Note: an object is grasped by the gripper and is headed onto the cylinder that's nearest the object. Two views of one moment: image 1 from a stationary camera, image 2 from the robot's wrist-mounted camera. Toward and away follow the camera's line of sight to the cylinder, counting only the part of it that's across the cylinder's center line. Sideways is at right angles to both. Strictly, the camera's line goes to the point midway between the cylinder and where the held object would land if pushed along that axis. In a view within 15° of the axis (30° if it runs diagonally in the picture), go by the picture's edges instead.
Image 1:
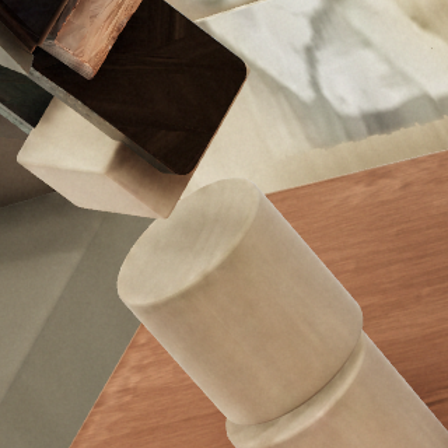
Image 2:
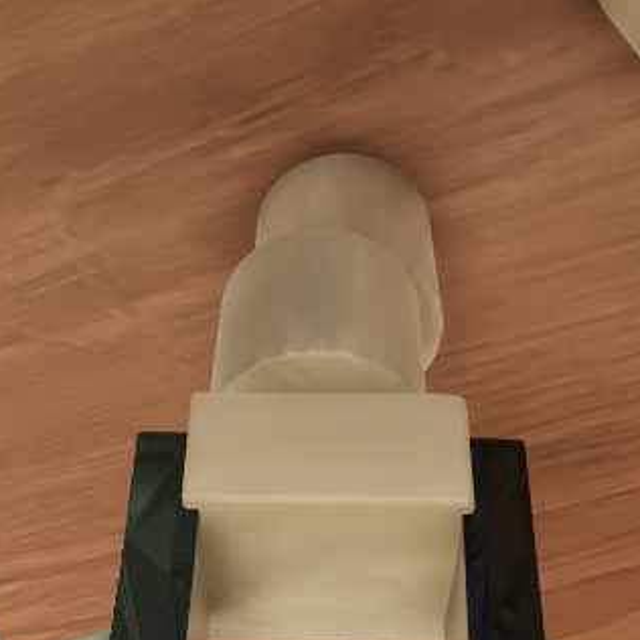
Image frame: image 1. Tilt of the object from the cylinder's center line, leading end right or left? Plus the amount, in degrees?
Right, 11°

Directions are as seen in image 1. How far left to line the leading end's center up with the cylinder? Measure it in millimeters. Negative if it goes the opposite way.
8.3

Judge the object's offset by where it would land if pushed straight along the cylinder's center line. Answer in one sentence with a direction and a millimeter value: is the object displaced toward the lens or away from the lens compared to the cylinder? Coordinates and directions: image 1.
It is displaced 1.1 mm away from the lens.

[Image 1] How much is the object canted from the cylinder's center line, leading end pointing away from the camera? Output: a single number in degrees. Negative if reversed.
4
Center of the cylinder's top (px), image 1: (185, 238)
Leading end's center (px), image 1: (165, 138)
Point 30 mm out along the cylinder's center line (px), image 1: (73, 110)
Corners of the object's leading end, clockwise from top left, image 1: (162, 58), (257, 65), (168, 222), (76, 208)
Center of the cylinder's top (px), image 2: (315, 441)
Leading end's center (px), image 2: (329, 472)
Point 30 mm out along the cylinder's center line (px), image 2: (313, 615)
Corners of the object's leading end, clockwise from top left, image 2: (191, 388), (470, 389), (451, 545), (209, 542)
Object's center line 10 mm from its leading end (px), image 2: (329, 544)
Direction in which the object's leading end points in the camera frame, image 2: [0.03, -0.76, 0.65]
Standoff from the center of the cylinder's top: 15.3 mm
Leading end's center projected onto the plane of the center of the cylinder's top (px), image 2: (329, 391)
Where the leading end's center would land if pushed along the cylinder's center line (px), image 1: (221, 203)

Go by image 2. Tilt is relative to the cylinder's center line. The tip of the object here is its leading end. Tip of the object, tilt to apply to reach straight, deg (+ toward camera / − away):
-12°
